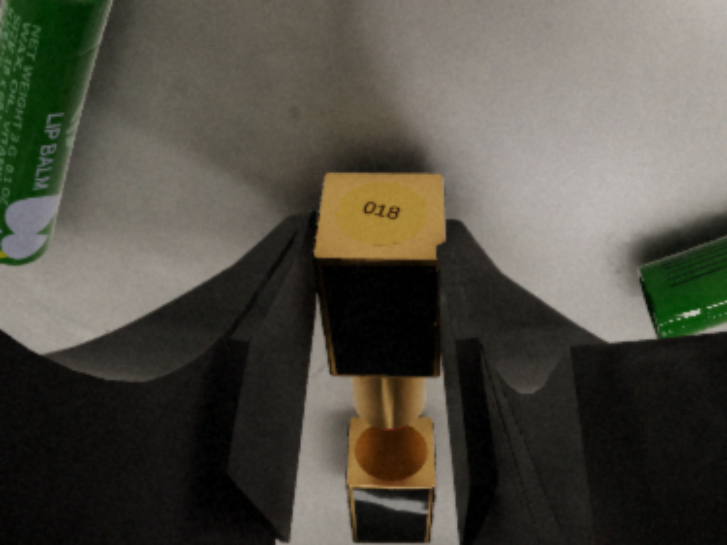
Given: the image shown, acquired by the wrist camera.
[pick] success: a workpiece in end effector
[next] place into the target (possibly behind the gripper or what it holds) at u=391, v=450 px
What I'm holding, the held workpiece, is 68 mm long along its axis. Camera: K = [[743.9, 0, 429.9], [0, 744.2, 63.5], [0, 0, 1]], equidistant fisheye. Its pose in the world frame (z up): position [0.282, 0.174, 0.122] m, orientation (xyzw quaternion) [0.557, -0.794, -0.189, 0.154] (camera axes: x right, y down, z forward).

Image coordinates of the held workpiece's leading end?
(389, 409)
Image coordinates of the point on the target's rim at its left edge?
(354, 450)
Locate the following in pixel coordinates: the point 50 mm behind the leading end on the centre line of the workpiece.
(384, 278)
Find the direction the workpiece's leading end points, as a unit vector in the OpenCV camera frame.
[-0.02, 0.85, 0.53]
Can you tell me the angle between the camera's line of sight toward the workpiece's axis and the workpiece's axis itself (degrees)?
31°
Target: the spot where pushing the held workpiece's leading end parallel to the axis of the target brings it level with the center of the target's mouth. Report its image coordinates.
(390, 452)
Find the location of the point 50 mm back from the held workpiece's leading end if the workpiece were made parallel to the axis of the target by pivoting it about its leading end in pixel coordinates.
(390, 266)
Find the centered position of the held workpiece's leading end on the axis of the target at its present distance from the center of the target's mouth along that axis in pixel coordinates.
(391, 407)
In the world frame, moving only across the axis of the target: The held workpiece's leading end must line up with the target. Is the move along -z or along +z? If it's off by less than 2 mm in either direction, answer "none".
none
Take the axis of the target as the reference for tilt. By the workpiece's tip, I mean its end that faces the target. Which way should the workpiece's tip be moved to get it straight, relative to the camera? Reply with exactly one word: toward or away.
toward
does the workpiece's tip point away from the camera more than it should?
yes
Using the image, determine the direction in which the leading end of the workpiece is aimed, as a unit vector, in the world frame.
[-0.94, 0.35, -0.07]
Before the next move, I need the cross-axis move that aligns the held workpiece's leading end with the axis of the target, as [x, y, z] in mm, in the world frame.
[-0.1, -0.3, -0.7]
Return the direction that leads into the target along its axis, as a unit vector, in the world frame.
[-0.93, 0.37, 0.00]
